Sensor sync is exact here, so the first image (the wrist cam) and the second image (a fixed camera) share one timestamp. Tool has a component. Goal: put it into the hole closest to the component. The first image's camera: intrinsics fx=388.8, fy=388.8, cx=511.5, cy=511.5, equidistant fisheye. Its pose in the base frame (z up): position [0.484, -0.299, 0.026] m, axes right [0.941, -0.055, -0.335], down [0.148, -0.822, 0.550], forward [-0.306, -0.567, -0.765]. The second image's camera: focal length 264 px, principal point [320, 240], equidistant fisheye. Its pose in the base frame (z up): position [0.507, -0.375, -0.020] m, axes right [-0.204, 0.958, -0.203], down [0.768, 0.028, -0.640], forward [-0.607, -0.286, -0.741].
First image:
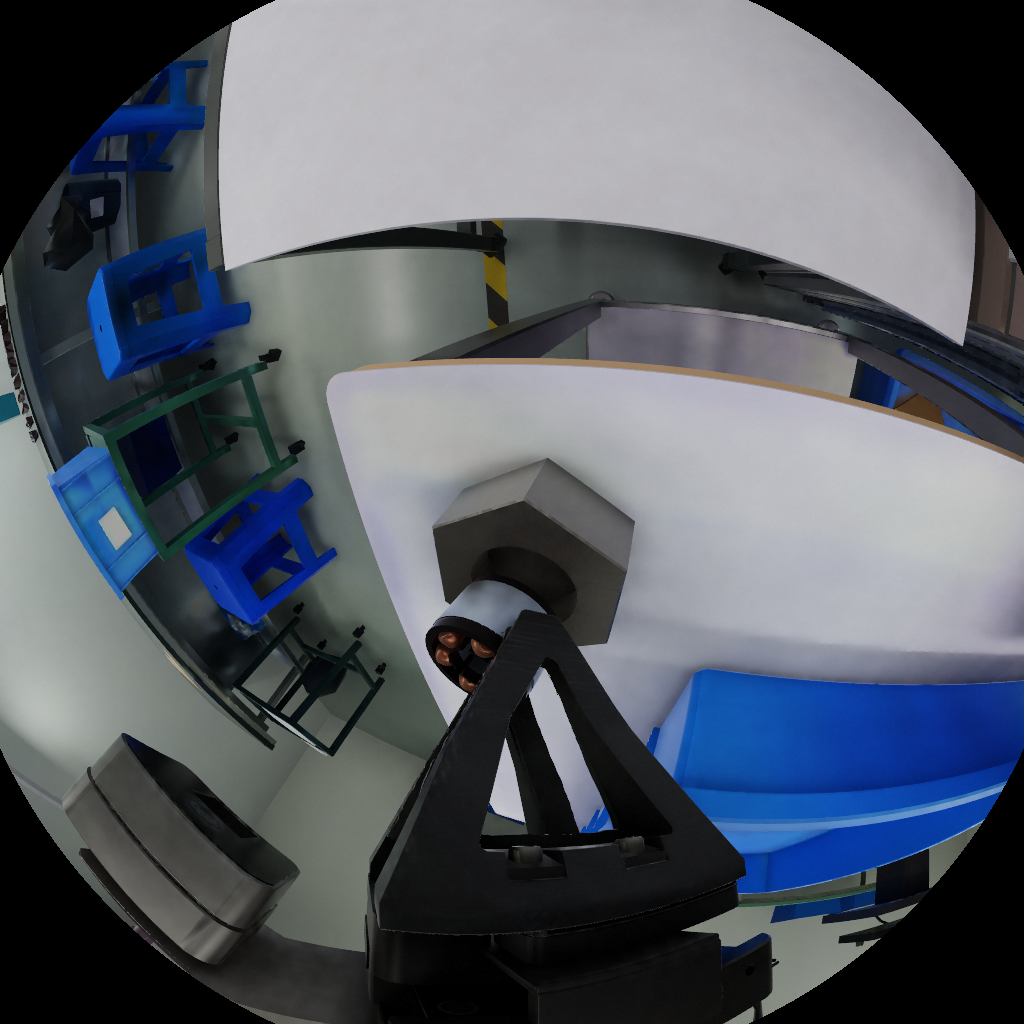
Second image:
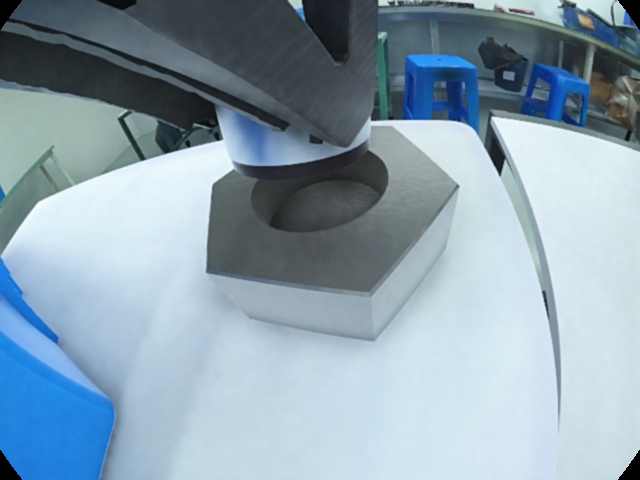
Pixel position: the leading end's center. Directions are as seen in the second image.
[299, 145]
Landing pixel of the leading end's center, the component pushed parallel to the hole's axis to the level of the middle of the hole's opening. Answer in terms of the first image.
[522, 594]
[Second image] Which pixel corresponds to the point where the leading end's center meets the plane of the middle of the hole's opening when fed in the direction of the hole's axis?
[309, 179]
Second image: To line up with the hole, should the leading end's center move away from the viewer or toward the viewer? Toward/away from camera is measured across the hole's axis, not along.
Toward
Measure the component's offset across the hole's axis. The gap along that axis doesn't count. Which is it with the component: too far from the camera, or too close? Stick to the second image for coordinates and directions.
Too far from the camera, 1.1 mm.
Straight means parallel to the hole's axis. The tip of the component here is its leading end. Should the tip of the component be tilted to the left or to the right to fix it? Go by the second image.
The tip should be tilted to the right.
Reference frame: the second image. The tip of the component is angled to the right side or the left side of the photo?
It is angled to the left side.
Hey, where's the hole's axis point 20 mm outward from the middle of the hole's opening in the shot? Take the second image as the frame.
[299, 112]
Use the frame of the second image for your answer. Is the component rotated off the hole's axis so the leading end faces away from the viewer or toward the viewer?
Toward
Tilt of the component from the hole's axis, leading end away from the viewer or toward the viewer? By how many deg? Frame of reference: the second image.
6° toward
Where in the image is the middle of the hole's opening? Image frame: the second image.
[317, 179]
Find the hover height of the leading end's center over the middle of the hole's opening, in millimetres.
10.8
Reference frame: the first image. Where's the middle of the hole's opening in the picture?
[522, 590]
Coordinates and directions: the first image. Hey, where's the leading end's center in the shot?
[511, 617]
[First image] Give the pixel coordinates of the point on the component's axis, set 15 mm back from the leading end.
[488, 648]
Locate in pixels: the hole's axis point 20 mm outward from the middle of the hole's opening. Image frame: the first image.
[502, 634]
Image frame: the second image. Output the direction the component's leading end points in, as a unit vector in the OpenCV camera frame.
[0.11, 0.74, 0.67]
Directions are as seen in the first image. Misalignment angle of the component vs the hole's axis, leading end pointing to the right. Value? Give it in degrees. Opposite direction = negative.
9
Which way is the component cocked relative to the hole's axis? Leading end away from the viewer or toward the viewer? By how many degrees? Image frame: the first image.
1° away
